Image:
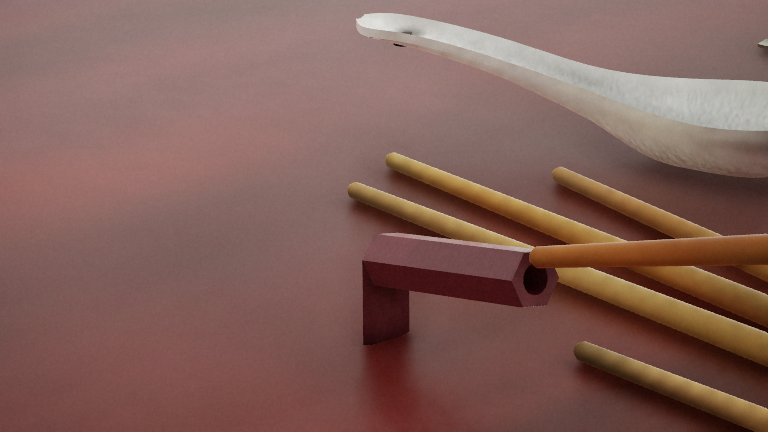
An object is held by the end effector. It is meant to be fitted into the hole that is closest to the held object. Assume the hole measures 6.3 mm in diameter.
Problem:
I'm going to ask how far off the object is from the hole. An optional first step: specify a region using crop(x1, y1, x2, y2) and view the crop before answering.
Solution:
crop(490, 180, 640, 330)
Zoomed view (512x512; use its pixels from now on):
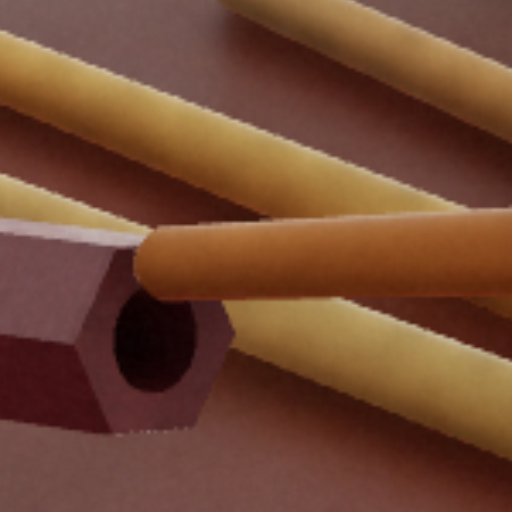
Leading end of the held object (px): [154, 264]
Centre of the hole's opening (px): [155, 338]
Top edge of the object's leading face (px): [157, 226]
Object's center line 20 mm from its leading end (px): [370, 256]
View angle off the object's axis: 36 degrees
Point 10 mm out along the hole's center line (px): [273, 354]
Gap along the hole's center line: 2 mm
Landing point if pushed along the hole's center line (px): [130, 261]
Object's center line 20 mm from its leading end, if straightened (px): [396, 294]
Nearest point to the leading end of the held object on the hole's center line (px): [180, 341]
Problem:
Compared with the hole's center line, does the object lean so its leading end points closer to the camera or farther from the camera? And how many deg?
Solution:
6 degrees farther
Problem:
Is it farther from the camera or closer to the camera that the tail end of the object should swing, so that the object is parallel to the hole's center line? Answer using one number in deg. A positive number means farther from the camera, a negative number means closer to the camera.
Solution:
6
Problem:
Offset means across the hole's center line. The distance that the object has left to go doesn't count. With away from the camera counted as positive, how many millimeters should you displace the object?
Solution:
3 mm
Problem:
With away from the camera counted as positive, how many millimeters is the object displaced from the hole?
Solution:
-3 mm
